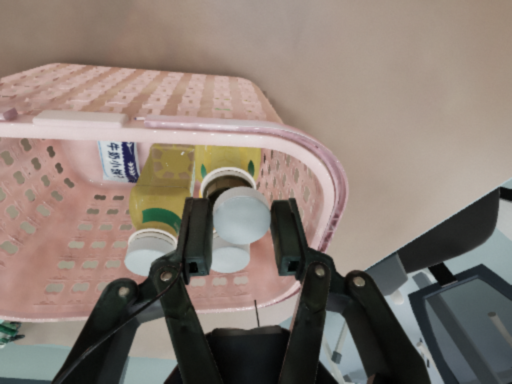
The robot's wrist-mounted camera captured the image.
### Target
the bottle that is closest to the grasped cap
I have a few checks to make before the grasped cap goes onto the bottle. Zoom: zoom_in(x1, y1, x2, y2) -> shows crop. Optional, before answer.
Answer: zoom_in(190, 140, 300, 250)
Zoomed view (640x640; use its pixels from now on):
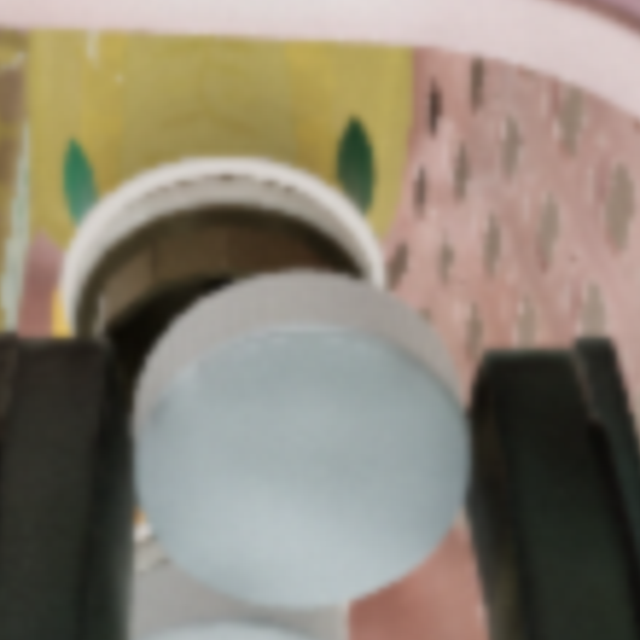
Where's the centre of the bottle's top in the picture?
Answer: (228, 373)
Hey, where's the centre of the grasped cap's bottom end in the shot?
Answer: (299, 417)
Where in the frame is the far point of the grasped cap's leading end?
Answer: (306, 550)
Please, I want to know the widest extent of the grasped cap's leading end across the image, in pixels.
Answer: 328 px
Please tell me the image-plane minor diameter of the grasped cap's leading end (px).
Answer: 279 px
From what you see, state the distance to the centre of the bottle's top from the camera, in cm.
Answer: 18.0 cm
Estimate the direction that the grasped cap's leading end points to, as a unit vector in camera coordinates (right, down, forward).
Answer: [-0.10, -0.45, 0.89]
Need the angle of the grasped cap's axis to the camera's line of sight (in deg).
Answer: 32°
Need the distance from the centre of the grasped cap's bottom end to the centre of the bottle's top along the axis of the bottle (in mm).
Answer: 8.5 mm
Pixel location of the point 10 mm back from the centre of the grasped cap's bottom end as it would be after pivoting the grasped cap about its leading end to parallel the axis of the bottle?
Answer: (304, 478)
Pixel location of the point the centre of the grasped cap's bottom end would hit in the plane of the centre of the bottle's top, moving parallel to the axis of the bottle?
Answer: (295, 368)
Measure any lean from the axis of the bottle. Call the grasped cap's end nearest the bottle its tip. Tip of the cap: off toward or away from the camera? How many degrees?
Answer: Away, 13°
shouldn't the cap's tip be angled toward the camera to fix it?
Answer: yes
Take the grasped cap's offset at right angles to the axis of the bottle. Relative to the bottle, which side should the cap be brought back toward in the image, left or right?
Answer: Left
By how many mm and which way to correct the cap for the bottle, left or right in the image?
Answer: 8.1 mm left
